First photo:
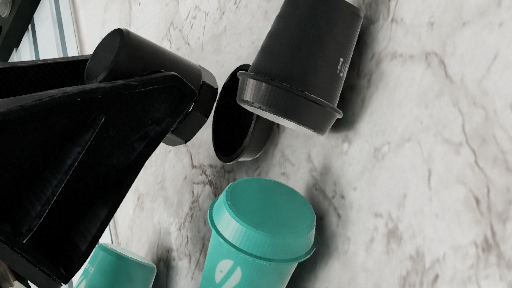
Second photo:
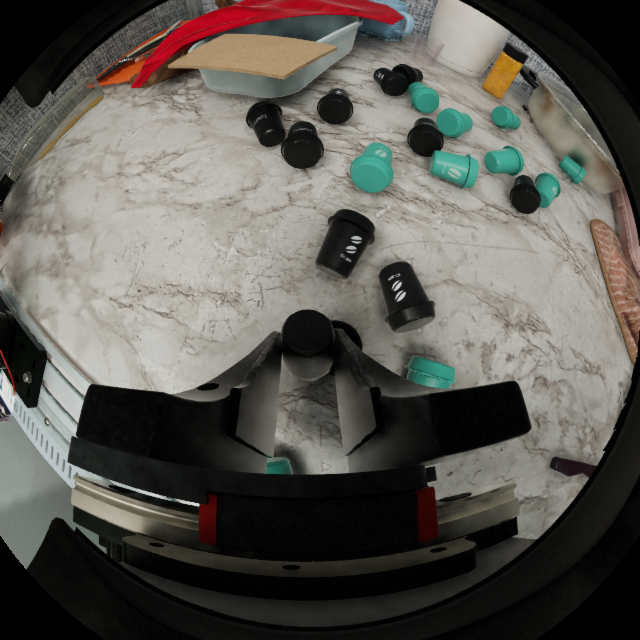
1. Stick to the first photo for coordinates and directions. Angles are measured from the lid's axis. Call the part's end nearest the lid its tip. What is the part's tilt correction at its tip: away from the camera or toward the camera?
The tip needs 3° toward the camera.

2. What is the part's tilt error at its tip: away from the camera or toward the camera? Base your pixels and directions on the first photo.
The tip is off by 3° away from the camera.

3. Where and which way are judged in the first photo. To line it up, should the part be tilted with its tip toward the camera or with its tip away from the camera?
Tilt it 3° with its tip toward the camera.

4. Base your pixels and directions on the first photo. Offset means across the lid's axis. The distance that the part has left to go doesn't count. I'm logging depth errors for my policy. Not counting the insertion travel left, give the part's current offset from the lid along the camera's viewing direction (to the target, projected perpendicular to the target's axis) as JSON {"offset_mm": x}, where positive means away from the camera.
{"offset_mm": 18.3}

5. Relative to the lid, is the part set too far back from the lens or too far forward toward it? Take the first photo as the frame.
Too far back from the lens, 18.3 mm.

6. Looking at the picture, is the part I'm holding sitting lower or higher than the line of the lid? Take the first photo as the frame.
lower

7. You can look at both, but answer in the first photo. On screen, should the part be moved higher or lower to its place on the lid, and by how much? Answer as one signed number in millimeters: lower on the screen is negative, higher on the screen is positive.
+2.7 mm

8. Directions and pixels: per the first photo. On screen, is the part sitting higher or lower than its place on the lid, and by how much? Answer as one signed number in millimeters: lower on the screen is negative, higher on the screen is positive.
-2.7 mm

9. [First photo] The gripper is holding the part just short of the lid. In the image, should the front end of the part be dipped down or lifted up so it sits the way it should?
up
